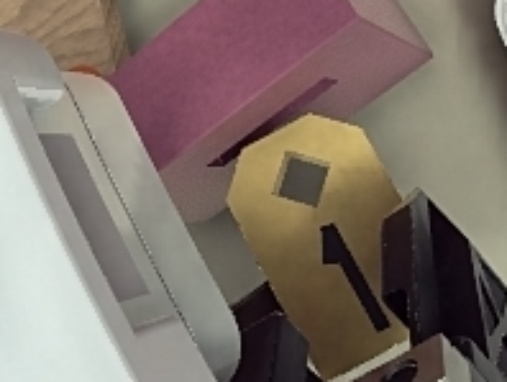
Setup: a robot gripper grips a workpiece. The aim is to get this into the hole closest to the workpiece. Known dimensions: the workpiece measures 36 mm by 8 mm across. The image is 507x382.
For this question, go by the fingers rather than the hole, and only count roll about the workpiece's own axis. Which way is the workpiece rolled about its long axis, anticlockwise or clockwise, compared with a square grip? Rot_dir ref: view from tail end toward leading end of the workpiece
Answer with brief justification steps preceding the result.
Across its leading end, its midline runs from [239, 155] to [316, 113]
Square in the fingers, that would run from [244, 156] to [312, 111]
So it's rolled about 20° clockwise
Answer: Clockwise
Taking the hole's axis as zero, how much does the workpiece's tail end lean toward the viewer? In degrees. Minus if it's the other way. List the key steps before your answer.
If it were straight, the workpiece would be seen about 75° from end-on
It's seen about 75° from end-on
Its tail end leans 75 - 75 = 0°
Answer: 0
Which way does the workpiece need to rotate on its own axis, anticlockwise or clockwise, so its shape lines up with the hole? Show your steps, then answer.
Across its leading end, its midline runs from [239, 155] to [316, 113]
Matched to the hole, that would run from [244, 156] to [312, 111]
So it's rolled about 20° clockwise
Answer: Anticlockwise
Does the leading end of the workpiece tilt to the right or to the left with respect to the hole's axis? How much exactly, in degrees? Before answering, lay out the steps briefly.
Leading end at [277, 134]
50 mm back along its center line: [379, 320]
If it were straight, that would be at [388, 314]
The difference has a component of 10.8 px to the left
At about 4.36 px/mm, that's 10.8 / 4.36 = 2.5 mm
Its tail end leans asin(2.5 / 50) = 3° that way, so its leading end points to the right
Answer: 3° right
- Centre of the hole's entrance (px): [271, 124]
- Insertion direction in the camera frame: [-0.53, -0.81, 0.24]
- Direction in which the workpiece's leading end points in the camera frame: [-0.49, -0.84, 0.25]
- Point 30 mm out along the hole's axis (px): [336, 230]
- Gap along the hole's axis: 2.9 mm
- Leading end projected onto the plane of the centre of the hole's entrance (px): [271, 124]
